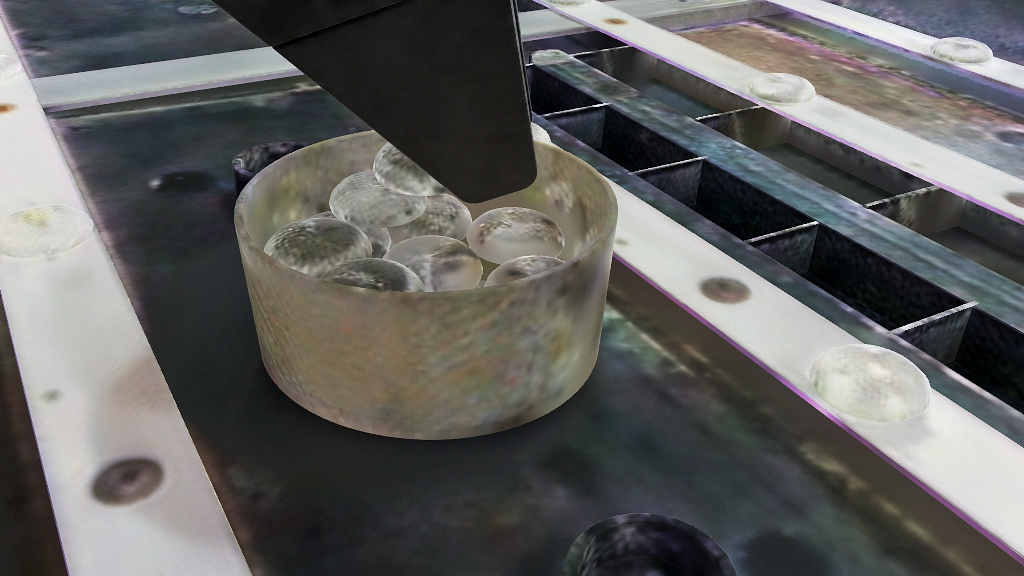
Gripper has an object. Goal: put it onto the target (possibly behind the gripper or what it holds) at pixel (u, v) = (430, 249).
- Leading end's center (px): (427, 170)
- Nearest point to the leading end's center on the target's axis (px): (428, 181)
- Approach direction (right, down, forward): [-0.02, 0.85, 0.52]
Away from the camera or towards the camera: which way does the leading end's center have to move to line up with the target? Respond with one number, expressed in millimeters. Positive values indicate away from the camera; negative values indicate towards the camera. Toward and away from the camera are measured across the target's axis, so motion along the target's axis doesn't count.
-4
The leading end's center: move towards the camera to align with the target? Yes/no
Yes
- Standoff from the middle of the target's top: 11 mm
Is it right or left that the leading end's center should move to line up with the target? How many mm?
0 mm
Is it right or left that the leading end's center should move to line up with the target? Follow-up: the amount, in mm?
0 mm
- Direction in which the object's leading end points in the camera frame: [0.01, 0.82, 0.58]
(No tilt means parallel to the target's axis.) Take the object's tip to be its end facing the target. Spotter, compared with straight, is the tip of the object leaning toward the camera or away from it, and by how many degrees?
Away from the camera, 4°
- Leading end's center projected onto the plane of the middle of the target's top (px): (429, 237)
